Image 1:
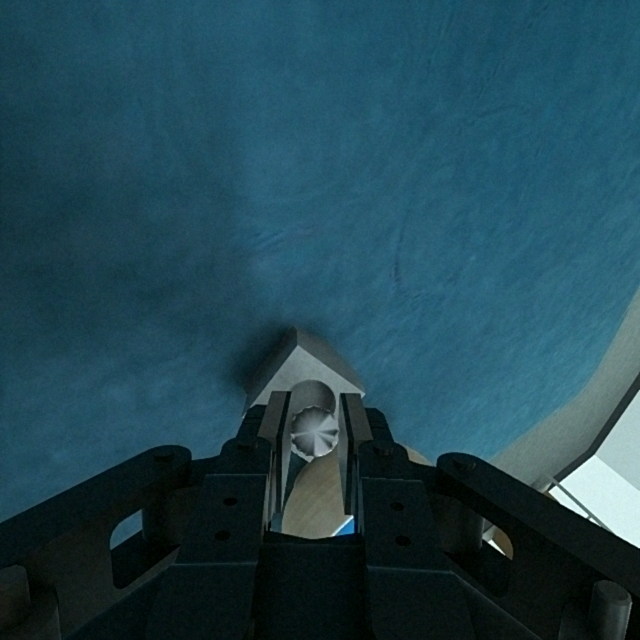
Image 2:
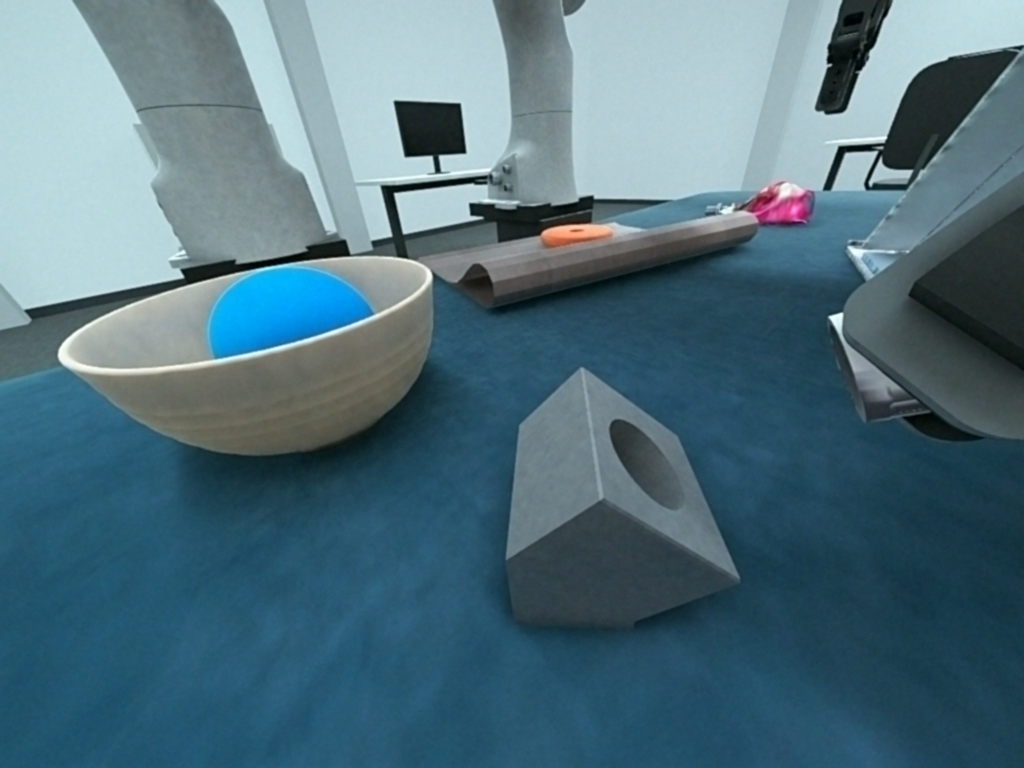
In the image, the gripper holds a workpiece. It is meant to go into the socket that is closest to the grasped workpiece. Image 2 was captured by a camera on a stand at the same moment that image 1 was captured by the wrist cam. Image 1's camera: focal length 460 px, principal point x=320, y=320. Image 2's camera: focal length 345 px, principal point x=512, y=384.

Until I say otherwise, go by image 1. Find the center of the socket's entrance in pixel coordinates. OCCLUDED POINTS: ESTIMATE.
x=310, y=404
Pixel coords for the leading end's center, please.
x=315, y=430
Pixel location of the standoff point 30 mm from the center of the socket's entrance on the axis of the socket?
x=313, y=435
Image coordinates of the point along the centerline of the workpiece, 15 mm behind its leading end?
x=314, y=431
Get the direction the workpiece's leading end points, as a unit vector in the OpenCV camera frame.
[0.00, 0.22, 0.97]
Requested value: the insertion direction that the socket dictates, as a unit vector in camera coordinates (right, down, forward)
[-0.05, -0.20, 0.98]
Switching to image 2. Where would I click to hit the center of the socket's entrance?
x=646, y=461
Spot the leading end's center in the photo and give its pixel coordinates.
x=845, y=368
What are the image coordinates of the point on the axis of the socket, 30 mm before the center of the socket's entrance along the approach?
x=784, y=371
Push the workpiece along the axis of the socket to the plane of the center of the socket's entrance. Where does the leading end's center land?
x=659, y=481
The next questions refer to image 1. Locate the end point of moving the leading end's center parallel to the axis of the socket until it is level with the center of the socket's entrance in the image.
x=311, y=393
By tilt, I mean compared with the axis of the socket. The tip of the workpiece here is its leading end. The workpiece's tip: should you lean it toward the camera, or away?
toward
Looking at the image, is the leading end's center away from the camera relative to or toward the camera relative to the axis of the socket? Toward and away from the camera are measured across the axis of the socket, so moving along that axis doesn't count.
toward
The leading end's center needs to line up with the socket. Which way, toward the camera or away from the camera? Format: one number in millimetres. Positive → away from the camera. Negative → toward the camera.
+4.6
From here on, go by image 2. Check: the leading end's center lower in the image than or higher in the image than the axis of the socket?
lower
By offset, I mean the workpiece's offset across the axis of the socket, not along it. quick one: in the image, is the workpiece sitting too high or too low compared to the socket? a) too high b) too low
b
